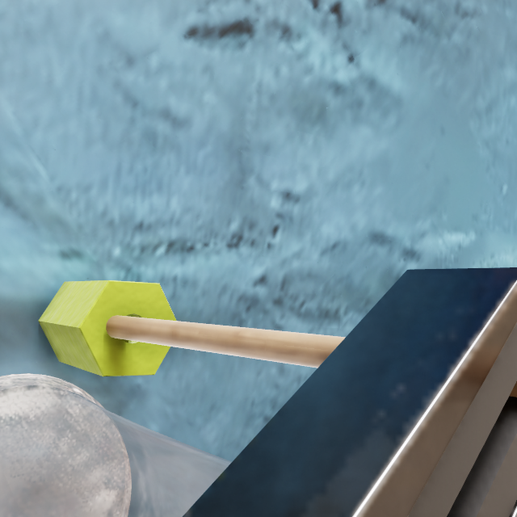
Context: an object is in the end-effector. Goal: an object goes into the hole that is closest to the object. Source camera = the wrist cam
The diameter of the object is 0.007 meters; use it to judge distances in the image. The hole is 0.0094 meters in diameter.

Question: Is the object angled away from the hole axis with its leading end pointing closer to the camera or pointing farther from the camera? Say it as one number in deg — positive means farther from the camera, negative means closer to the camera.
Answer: -8

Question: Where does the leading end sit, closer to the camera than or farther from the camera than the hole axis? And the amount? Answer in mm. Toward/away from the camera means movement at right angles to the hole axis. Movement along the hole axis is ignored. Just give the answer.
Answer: 6.1 mm closer

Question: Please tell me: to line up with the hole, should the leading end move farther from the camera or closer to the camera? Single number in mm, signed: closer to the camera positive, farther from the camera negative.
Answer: -6.1
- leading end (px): (115,326)
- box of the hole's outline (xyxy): [118, 313, 146, 343]
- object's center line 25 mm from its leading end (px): (160,332)
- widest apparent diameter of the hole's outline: 30 px
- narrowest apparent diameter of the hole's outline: 28 px

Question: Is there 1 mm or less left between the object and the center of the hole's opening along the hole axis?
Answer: yes
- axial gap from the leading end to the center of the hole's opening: 0.7 mm
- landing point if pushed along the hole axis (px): (114,326)
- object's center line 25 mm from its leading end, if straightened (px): (148,331)
